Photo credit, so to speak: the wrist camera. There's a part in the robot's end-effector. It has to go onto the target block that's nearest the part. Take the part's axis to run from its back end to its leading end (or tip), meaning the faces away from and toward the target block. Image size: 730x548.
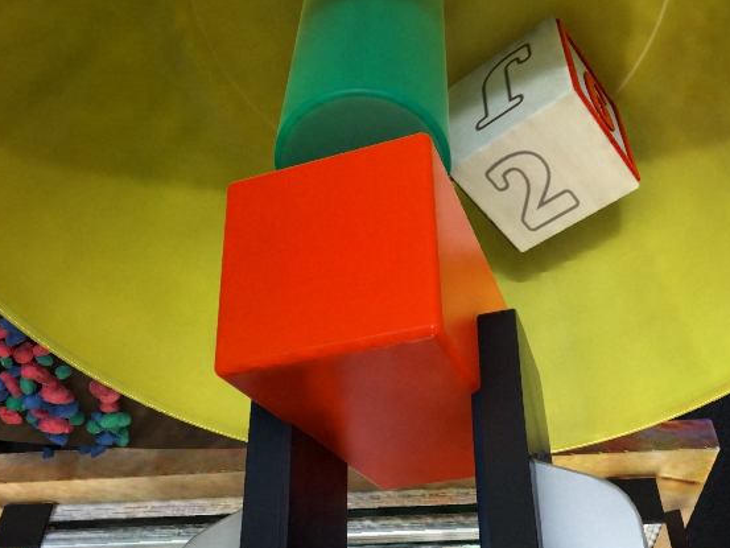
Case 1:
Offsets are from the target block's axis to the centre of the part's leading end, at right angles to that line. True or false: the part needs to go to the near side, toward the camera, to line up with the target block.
True
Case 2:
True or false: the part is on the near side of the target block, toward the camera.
False
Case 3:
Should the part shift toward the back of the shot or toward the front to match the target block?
Toward the front
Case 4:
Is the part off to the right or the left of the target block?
It's off to the right.
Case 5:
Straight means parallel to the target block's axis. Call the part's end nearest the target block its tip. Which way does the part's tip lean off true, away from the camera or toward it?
Toward
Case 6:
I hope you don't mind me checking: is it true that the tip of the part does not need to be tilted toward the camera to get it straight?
Yes
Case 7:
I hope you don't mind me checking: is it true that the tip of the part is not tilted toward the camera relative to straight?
No
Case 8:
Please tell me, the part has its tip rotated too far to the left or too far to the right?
Too far to the left.
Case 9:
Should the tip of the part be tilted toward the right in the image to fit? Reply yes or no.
yes
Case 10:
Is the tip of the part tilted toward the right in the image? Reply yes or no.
no
